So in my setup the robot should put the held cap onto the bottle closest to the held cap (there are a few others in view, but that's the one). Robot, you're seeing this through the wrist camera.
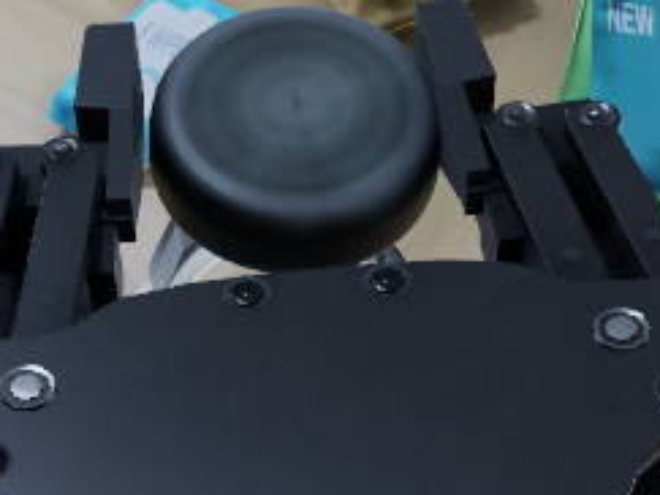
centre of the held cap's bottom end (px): (294, 155)
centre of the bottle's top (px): (267, 270)
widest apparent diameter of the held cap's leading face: 288 px
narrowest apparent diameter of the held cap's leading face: 227 px
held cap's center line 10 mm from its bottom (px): (297, 115)
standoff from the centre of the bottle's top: 15.6 mm
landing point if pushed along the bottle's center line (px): (298, 211)
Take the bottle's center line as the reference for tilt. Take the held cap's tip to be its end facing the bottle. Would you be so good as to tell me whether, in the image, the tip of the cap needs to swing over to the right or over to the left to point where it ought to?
It needs to swing 4° over to the right.
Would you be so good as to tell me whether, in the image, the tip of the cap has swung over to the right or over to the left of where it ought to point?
It has swung 4° over to the left.
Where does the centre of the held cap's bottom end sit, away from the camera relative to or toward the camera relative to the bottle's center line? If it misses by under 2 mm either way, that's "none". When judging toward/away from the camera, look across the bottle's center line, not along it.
away
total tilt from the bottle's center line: 4°
